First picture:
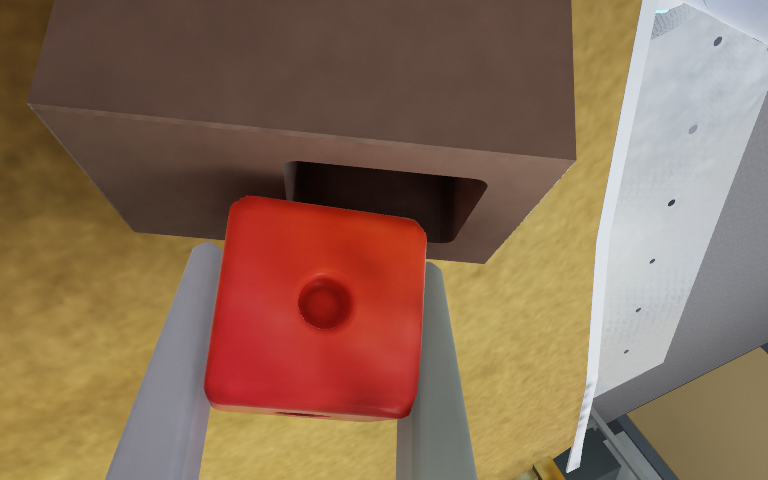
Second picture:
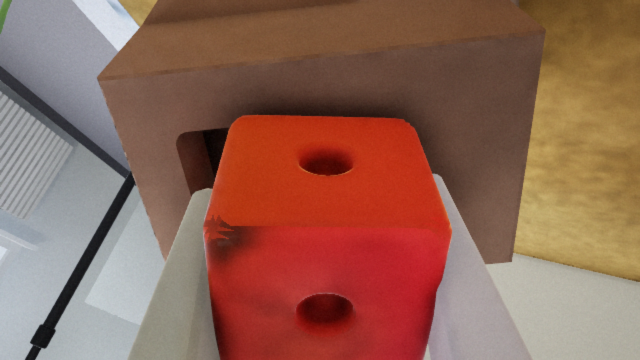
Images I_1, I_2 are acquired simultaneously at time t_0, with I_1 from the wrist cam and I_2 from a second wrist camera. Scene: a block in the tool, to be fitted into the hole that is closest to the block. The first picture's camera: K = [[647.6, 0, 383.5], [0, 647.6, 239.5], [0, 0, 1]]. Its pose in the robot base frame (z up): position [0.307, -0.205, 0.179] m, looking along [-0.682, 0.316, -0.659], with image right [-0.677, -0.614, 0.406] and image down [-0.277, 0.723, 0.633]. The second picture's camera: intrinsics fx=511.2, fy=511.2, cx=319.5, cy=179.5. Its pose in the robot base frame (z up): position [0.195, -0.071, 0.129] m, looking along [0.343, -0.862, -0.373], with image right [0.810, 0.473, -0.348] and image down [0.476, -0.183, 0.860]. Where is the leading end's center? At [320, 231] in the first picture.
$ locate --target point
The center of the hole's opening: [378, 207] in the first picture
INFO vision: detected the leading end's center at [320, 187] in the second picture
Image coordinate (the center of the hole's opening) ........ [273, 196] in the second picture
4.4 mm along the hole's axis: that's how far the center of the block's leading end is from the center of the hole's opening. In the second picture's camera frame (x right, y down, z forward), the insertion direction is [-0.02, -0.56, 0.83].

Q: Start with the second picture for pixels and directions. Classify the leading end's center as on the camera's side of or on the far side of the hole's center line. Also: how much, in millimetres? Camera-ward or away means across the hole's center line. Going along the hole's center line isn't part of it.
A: Camera's side, 5.7 mm
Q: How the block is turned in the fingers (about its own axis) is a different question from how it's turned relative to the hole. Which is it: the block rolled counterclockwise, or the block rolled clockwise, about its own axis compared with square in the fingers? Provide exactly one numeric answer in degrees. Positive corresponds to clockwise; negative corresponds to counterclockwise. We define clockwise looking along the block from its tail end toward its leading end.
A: 6.5
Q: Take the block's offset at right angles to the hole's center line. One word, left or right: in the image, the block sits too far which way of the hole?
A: right
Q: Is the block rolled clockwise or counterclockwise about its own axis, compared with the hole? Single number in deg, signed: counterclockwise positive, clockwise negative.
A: -7.9
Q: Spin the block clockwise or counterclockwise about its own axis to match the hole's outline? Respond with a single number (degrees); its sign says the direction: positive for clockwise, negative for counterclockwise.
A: -7.9
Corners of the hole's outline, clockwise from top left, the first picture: [281, 159], [491, 180], [451, 244], [290, 229]
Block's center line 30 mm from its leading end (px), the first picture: [304, 392]
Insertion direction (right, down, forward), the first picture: [0.07, -0.95, 0.32]
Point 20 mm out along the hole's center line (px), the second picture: [267, 260]
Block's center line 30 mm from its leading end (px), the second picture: [324, 298]
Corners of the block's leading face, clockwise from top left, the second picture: [232, 110], [412, 114], [392, 250], [241, 248]
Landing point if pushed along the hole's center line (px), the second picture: [319, 175]
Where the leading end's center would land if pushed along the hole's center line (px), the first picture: [323, 210]
